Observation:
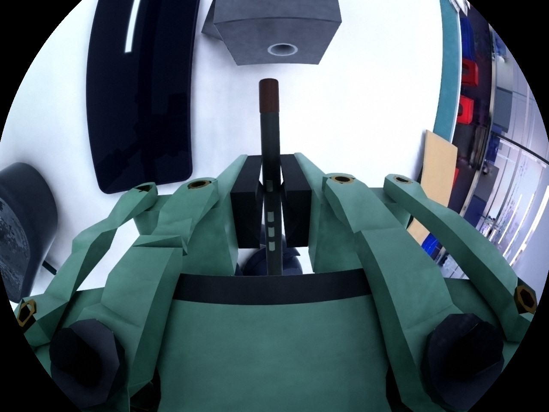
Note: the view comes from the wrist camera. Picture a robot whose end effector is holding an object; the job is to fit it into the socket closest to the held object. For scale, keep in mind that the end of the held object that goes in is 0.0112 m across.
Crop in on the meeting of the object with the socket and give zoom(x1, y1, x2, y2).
zoom(210, 30, 330, 150)
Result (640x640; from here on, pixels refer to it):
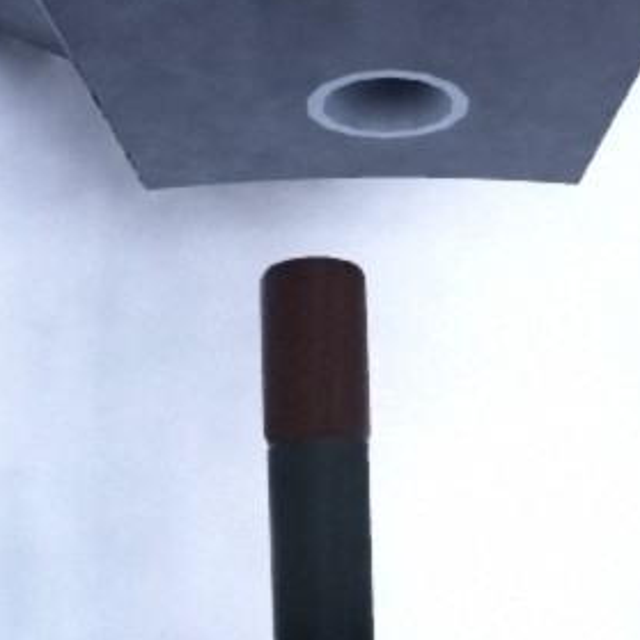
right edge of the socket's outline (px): [453, 107]
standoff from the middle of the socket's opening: 17.3 mm
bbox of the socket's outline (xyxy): [322, 76, 452, 132]

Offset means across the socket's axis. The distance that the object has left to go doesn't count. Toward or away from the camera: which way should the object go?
Toward the camera

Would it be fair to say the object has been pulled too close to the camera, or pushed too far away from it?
pushed
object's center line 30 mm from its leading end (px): [320, 539]
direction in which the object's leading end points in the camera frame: [-0.03, -0.96, -0.29]
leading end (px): [312, 269]
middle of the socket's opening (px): [387, 106]
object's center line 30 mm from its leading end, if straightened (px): [317, 539]
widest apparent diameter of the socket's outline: 130 px
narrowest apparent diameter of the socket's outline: 55 px
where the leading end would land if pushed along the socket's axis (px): [310, 130]
